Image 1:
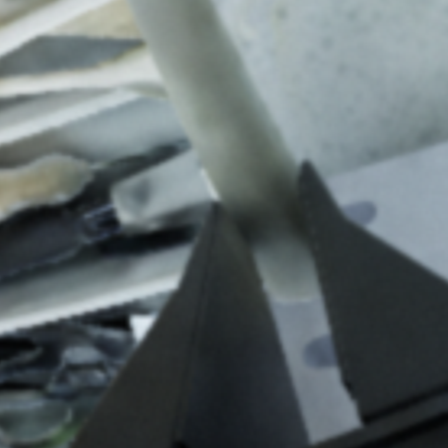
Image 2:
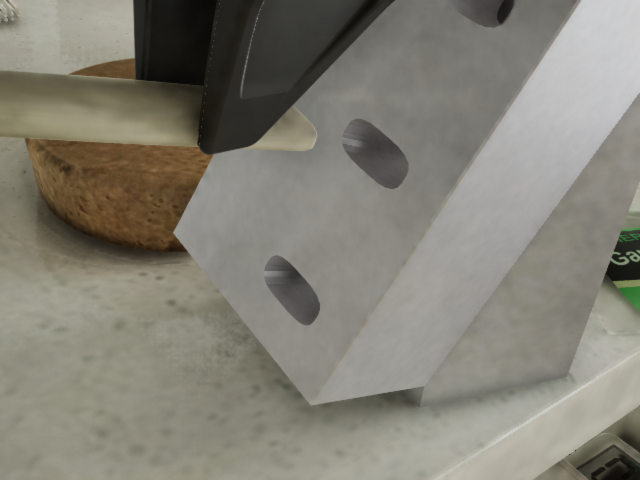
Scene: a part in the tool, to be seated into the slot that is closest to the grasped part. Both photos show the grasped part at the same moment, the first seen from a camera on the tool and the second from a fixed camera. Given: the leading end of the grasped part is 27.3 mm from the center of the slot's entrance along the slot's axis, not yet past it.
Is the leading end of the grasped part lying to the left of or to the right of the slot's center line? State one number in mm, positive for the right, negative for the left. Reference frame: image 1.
0.3
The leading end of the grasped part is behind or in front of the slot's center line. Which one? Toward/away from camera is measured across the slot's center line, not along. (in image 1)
in front
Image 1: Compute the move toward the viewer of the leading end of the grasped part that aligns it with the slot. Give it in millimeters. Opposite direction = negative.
-3.1
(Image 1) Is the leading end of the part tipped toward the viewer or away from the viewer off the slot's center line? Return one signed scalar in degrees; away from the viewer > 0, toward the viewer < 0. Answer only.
-6
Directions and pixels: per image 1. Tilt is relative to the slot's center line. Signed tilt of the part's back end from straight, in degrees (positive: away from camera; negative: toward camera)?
+6°
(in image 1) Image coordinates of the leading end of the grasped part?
[314, 291]
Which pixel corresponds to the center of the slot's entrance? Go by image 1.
[346, 346]
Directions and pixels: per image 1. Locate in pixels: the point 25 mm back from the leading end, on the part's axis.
[272, 210]
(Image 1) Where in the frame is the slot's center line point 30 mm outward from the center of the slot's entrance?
[303, 276]
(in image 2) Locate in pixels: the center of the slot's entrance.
[374, 153]
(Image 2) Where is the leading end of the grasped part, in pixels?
[297, 121]
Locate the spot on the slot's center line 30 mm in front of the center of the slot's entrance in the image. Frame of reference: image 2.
[285, 135]
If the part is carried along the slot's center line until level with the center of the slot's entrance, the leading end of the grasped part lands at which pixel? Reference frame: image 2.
[376, 139]
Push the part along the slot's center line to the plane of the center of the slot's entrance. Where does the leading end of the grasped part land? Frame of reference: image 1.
[352, 354]
